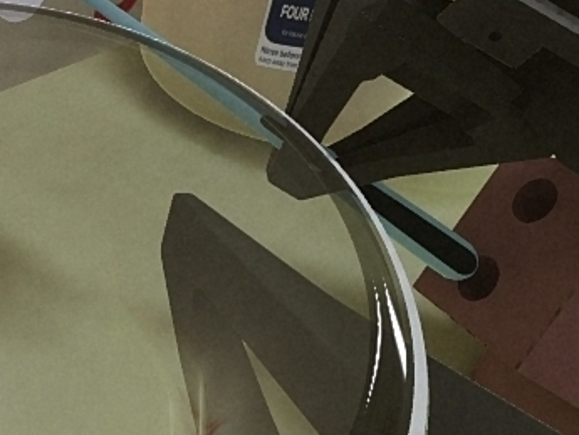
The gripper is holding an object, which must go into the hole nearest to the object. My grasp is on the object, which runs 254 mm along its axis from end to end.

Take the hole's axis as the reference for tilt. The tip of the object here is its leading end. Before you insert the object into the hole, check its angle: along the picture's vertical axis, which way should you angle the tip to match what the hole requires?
Up
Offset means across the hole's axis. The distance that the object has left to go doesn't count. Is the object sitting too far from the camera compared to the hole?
No
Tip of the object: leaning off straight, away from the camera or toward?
Away
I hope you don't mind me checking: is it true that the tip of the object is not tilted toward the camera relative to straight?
Yes
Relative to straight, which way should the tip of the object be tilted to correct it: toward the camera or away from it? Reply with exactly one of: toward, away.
toward
